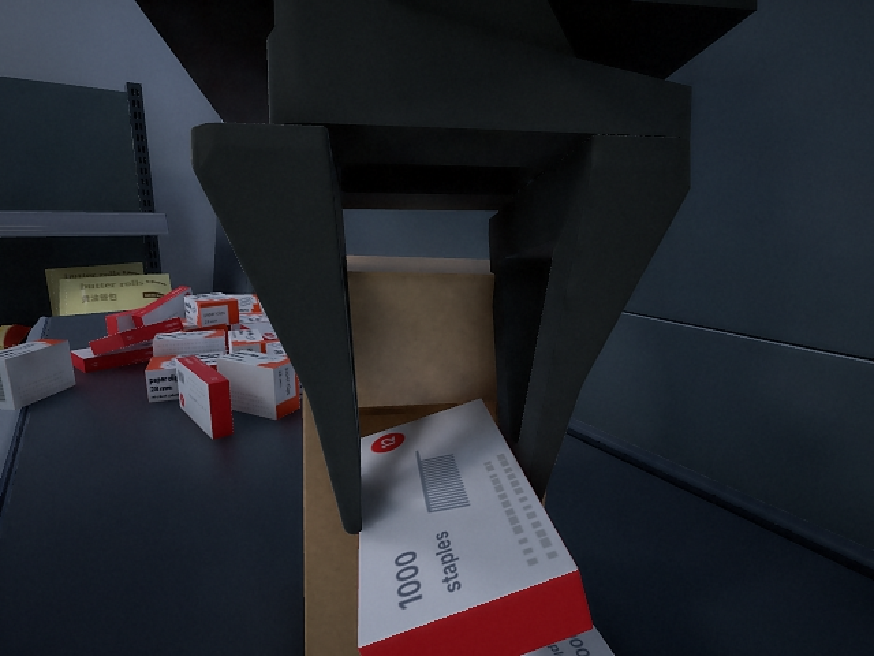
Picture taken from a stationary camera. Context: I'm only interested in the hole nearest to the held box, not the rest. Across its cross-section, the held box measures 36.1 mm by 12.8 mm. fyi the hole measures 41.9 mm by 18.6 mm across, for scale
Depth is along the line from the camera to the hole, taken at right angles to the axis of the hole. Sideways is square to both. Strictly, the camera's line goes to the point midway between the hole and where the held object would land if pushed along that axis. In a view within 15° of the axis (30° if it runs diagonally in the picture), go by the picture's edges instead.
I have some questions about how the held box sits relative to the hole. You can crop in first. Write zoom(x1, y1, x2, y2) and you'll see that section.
zoom(260, 276, 640, 656)
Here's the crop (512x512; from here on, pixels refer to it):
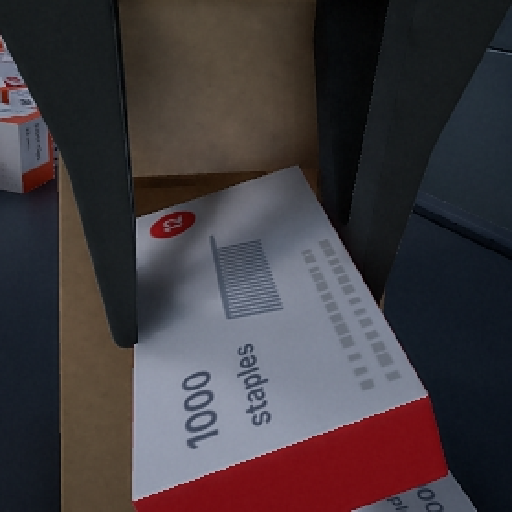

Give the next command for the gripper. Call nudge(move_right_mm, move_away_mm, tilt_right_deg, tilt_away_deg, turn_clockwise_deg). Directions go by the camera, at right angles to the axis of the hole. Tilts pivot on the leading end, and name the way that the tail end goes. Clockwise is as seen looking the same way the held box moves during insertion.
nudge(0.1, 0.2, 6, 1, 20)

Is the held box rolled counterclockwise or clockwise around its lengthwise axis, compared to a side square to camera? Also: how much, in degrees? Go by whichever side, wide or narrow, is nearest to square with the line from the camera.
3° counterclockwise

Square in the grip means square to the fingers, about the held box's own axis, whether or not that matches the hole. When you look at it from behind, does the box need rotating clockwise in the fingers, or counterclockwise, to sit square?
clockwise

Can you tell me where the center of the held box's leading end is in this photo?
(225, 216)

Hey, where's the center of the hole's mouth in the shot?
(223, 213)

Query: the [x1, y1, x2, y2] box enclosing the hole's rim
[124, 168, 318, 259]

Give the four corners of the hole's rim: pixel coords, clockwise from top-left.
(126, 177), (318, 168), (311, 245), (124, 259)

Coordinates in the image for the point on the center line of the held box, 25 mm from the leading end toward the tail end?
(242, 283)

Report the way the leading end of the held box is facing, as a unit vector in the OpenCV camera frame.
[-0.14, -0.26, 0.95]

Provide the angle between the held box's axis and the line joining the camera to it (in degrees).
28

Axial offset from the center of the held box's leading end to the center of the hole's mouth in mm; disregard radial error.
2.1 mm

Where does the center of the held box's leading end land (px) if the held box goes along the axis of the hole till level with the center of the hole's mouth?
(223, 212)

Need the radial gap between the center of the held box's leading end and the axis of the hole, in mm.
0.2
